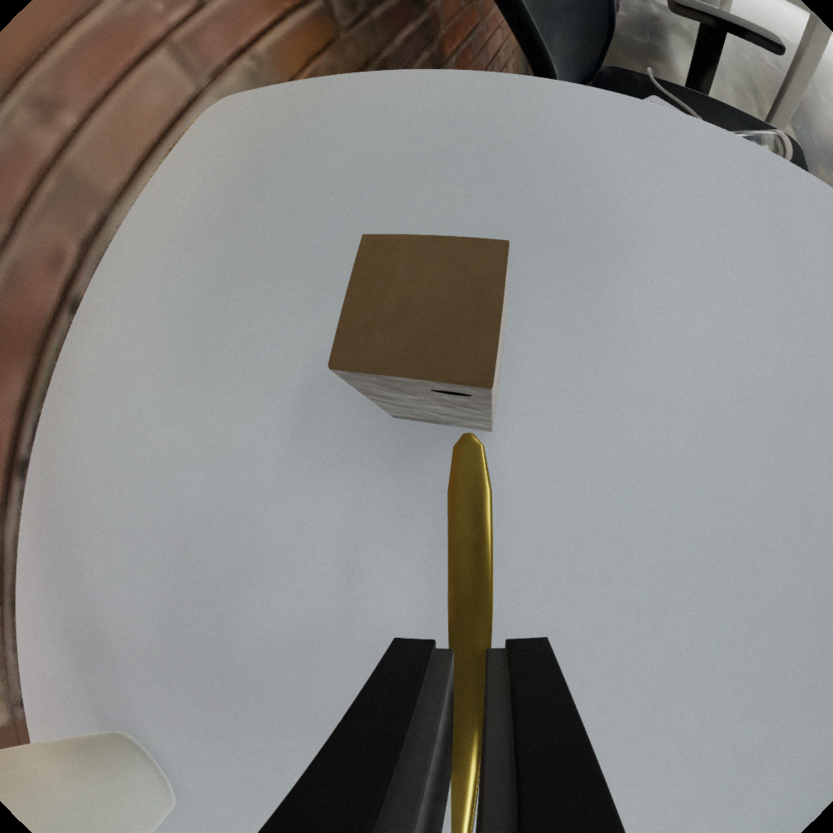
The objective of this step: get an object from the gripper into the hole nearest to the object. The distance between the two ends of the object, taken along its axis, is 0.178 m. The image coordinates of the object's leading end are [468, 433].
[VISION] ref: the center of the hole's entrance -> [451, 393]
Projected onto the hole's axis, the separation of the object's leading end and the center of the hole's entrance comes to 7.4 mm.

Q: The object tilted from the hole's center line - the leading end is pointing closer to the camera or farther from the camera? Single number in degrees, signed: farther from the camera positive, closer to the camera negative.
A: +2
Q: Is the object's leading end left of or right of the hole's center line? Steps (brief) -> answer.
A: Leading end at [468, 433], hole at [451, 393]
Gap along the axis ≈ 7.4 mm
Pushed straight in, it lands at [475, 388]
Its miss has a component of 22.9 px right
Scale that way ≈ 5.98 px/mm
Offset = 22.9 / 5.98 = 3.8 mm
Answer: right
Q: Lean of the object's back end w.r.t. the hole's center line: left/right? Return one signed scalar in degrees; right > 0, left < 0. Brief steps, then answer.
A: Leading end at [468, 433]
50 mm back along its center line: [467, 727]
If it were straight, that would be at [412, 717]
The difference has a component of 55.0 px right
At about 5.9 px/mm, that's 55.0 / 5.9 = 9.3 mm
Its back end leans asin(9.3 / 50) = 11° that way, so its leading end points left
Answer: +11
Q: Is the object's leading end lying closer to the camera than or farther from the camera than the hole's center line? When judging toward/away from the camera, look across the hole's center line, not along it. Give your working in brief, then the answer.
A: Leading end at [468, 433], hole at [451, 393]
Gap along the axis ≈ 7.4 mm
Pushed straight in, it lands at [475, 388]
Its miss has a component of 8.7 px closer to the camera
Scale that way ≈ 1.41 px/mm
Offset = 8.7 / 1.41 = 6.2 mm
Answer: closer
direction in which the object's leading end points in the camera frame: [-0.01, -0.98, 0.21]
